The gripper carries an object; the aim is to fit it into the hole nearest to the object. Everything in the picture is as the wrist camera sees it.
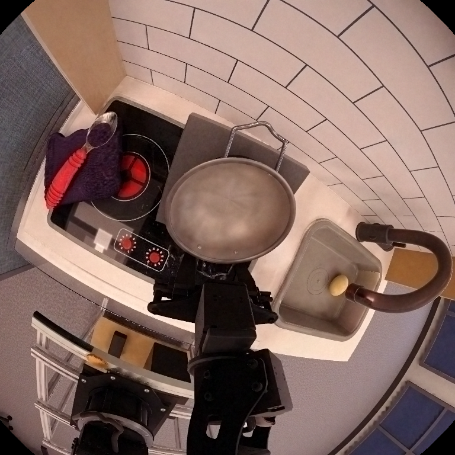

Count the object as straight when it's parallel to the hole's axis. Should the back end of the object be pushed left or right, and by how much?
Left, 5°
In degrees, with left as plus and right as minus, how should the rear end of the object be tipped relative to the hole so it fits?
+5°
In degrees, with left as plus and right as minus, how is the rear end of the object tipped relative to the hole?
-5°
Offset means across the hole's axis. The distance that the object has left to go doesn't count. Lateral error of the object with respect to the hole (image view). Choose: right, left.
Left
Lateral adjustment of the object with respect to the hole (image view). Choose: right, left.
Right
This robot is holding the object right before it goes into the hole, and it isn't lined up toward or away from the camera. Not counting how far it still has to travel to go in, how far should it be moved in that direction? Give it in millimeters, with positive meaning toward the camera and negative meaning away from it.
-5.8 mm
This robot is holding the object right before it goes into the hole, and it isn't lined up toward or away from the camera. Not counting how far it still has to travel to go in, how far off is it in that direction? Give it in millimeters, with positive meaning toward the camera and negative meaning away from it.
+5.8 mm
